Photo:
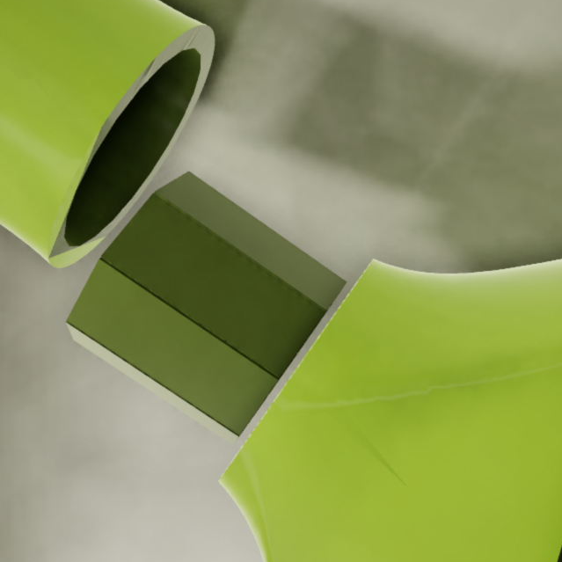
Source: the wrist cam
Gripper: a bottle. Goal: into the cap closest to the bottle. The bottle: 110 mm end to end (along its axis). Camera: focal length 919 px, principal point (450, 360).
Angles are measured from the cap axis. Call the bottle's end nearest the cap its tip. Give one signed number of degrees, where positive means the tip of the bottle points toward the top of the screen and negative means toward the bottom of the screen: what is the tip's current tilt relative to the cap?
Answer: 2
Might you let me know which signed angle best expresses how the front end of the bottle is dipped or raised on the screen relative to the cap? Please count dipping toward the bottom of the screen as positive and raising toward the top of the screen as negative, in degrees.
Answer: -2°
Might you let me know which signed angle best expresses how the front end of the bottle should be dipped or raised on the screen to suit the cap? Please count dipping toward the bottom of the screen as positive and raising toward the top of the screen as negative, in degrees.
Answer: +2°
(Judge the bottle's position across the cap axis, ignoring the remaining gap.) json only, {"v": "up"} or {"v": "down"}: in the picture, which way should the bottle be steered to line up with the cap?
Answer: {"v": "up"}
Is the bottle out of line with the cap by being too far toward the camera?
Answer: No
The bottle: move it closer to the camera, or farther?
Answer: Closer
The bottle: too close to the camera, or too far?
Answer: Too far
